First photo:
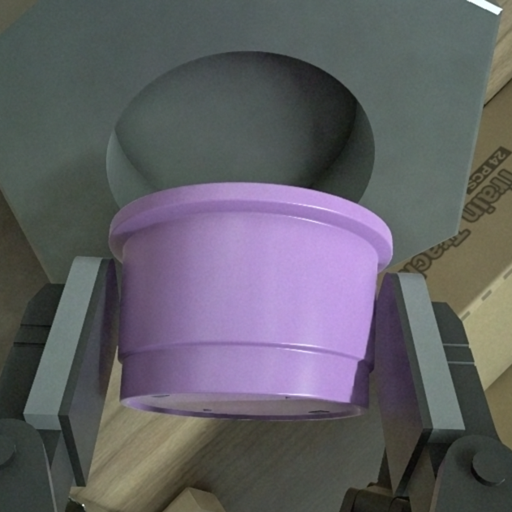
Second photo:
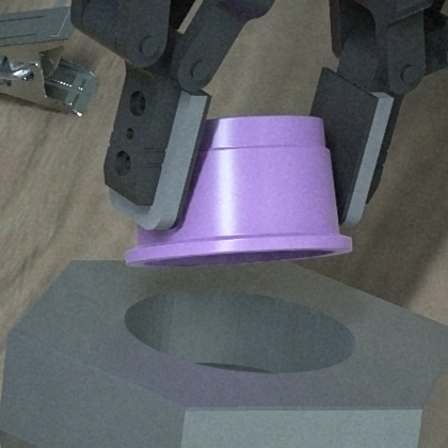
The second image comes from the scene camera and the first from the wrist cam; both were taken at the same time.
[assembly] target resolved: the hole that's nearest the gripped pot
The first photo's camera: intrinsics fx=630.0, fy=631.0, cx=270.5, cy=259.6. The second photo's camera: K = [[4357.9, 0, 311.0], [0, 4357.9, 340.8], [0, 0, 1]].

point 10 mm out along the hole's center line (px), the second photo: (244, 294)
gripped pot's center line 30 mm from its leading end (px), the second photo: (231, 141)
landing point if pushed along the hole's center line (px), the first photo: (244, 184)
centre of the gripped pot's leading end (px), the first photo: (251, 243)
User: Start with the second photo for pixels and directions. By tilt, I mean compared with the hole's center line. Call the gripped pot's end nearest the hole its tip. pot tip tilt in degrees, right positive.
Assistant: 10.6
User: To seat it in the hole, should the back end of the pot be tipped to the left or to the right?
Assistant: right
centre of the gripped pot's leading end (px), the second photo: (239, 258)
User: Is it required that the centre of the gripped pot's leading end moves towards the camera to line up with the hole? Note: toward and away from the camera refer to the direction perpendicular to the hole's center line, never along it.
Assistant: yes
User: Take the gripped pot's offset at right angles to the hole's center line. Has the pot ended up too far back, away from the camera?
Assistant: Yes
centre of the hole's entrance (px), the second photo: (240, 330)
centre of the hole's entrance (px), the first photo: (243, 173)
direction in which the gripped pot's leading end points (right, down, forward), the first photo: [0.03, -0.94, 0.33]
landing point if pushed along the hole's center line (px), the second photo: (231, 326)
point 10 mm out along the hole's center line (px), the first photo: (247, 203)
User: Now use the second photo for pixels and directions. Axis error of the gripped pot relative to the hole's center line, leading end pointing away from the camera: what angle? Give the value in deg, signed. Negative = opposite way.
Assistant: -21.9
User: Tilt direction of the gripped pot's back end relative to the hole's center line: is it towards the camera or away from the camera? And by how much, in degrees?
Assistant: away, 21.9°
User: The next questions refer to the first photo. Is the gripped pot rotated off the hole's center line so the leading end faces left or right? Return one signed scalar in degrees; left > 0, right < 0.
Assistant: -8.7
